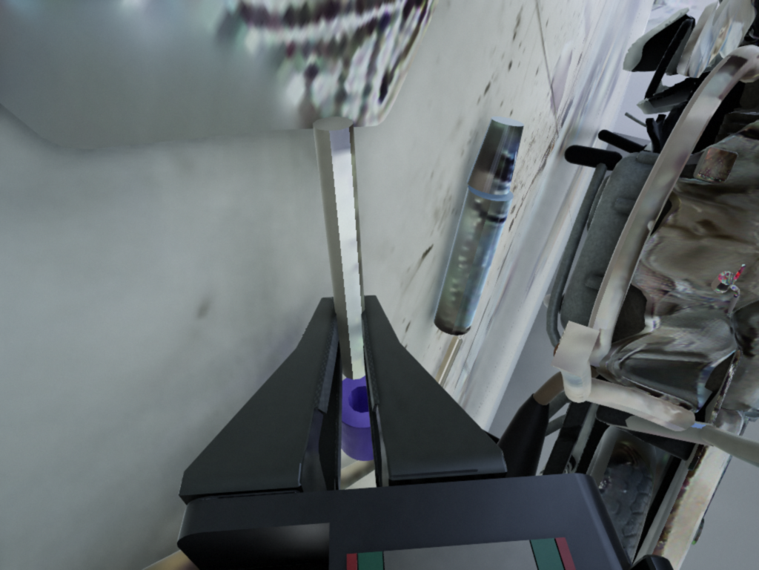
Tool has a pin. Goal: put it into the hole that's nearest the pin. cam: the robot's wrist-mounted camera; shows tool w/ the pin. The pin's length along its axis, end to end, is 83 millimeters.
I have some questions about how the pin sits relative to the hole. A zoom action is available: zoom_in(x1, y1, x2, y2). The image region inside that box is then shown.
zoom_in(290, 300, 460, 470)
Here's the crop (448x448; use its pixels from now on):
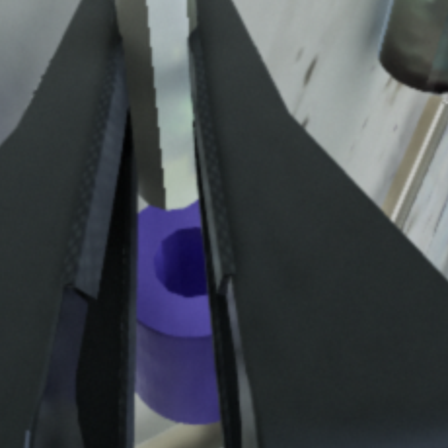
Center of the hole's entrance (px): (192, 261)
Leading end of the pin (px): (171, 182)
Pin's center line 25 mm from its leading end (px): (158, 40)
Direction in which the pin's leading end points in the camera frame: [0.03, 0.78, 0.63]
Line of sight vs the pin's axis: 41°
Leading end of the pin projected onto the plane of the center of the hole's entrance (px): (176, 246)
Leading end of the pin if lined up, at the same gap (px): (188, 197)
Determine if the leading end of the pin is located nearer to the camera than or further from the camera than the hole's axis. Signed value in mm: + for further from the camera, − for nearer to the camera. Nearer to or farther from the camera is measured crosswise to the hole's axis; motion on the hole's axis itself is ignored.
2
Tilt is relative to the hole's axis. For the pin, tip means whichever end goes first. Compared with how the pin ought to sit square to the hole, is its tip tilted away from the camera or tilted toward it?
Toward it
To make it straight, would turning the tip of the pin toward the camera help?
No
